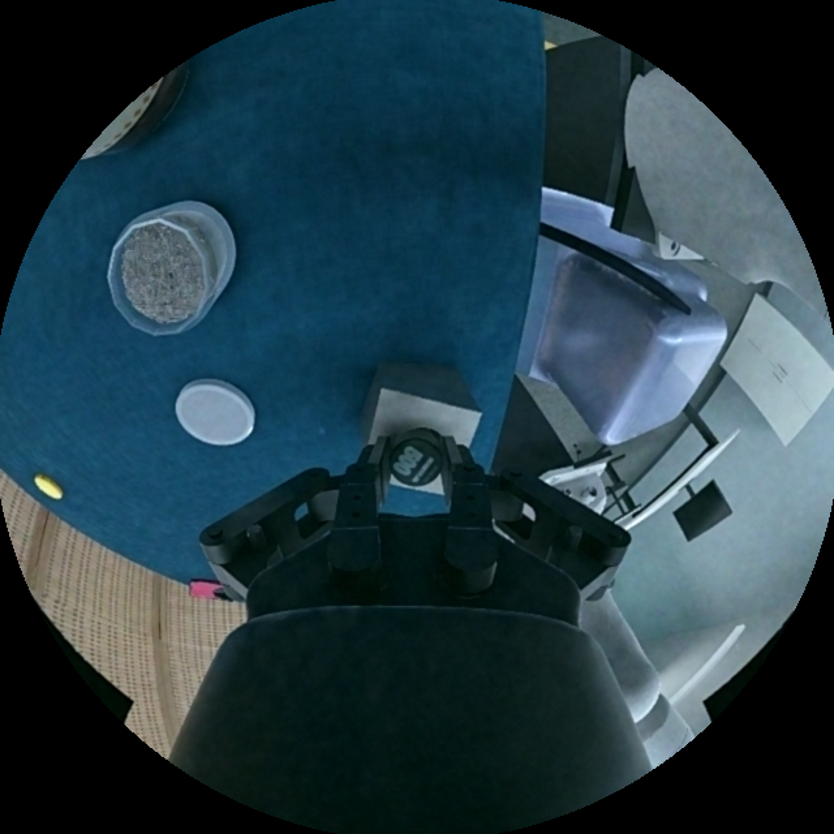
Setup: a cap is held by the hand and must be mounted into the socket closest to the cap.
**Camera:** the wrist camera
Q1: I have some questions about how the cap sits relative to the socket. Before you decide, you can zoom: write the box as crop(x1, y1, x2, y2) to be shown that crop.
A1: crop(350, 370, 490, 510)
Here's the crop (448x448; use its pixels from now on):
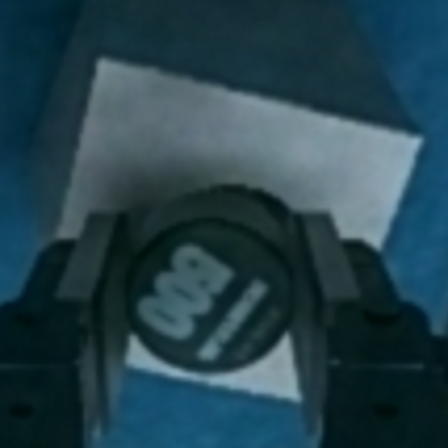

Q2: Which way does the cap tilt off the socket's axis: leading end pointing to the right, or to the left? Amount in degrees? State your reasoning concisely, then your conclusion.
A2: Leading end at [210, 265]
10 mm back along its center line: [210, 288]
If it were straight, that would be at [211, 294]
The difference has a component of 1.4 px to the left
At about 6.03 px/mm, that's 1.4 / 6.03 = 0.2 mm
Its back end leans asin(0.2 / 10) = 1° that way, so its leading end points to the right
Final answer: 1 degree right

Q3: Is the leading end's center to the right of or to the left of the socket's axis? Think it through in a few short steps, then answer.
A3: Leading end at [210, 265], socket at [229, 258]
Gap along the axis ≈ 2.7 mm
Pushed straight in, it lands at [210, 257]
Its miss has a component of 18.8 px to the left
Scale that way ≈ 5.61 px/mm
Offset = 18.8 / 5.61 = 3.4 mm
Final answer: Left
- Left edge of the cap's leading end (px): [131, 269]
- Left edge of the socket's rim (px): [147, 264]
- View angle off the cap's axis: 23 degrees
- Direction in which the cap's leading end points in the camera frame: [0.00, -0.28, 0.96]
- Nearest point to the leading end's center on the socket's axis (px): [229, 266]
